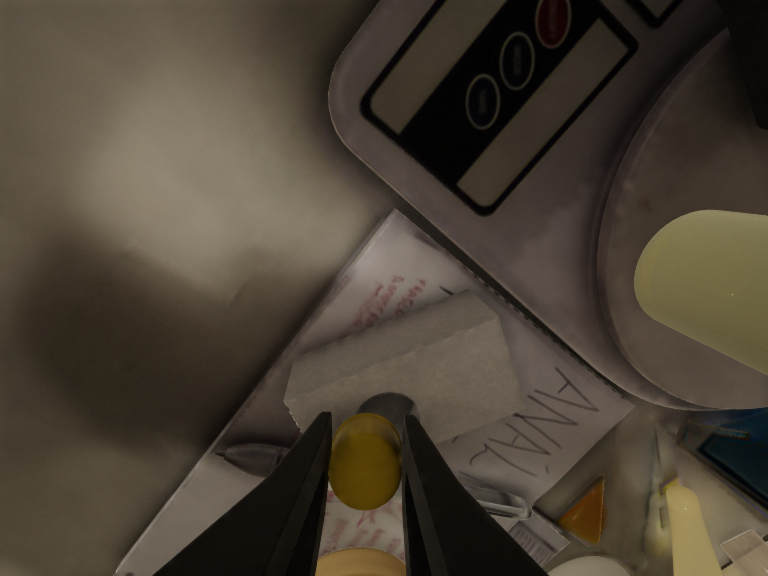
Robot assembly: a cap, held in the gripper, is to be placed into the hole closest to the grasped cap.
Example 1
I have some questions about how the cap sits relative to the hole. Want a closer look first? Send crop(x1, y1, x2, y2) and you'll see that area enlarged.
crop(260, 376, 460, 576)
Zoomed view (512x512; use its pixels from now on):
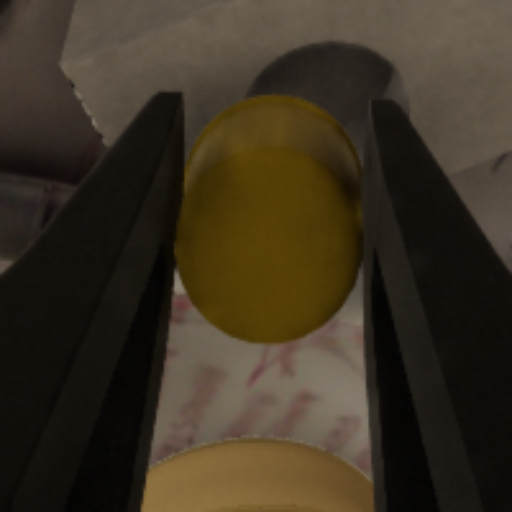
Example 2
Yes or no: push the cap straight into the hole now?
No. Tilt the cap's tail end 25° to the far side, pivoting on its leading end. Shift the cap 7.9 mm right and 1.8 mm to the far side. Then guide it straight in.
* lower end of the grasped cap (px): (273,187)
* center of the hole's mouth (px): (326,115)
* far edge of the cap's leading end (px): (284,282)
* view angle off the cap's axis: 17°
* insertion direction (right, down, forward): [-0.11, -0.30, 0.95]
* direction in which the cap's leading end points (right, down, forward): [-0.02, 0.12, 0.99]
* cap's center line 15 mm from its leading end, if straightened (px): (282,289)
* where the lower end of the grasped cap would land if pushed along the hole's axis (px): (267,114)
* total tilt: 25°
